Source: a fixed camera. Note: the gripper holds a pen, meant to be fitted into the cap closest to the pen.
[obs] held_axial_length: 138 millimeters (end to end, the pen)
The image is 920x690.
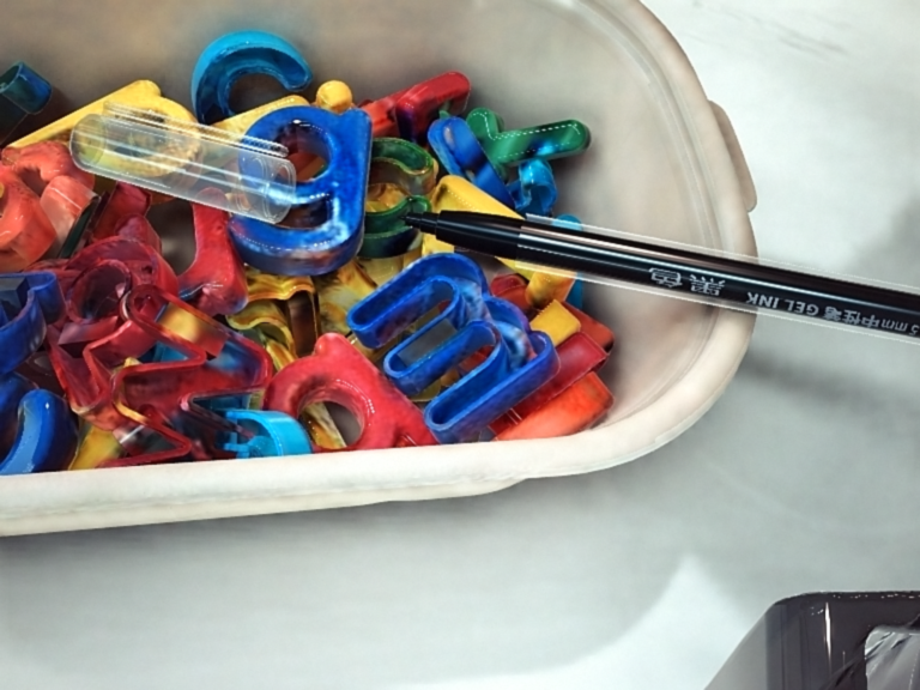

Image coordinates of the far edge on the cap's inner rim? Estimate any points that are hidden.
(292, 194)
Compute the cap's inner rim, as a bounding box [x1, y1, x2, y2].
[269, 166, 293, 217]
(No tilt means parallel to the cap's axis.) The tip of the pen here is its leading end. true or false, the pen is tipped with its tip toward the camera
true
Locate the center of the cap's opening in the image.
(281, 192)
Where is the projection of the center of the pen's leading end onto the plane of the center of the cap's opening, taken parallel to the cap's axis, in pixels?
(276, 185)
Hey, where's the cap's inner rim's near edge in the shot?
(270, 189)
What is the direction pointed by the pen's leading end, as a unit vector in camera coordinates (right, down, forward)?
[-0.97, -0.20, 0.13]
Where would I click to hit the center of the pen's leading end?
(394, 216)
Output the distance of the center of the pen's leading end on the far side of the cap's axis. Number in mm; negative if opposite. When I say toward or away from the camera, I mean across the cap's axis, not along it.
-2.5
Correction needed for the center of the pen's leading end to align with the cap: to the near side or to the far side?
far side
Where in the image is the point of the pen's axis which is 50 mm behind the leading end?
(723, 279)
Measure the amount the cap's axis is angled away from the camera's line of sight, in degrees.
65°
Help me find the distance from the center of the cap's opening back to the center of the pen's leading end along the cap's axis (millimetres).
20.2 mm
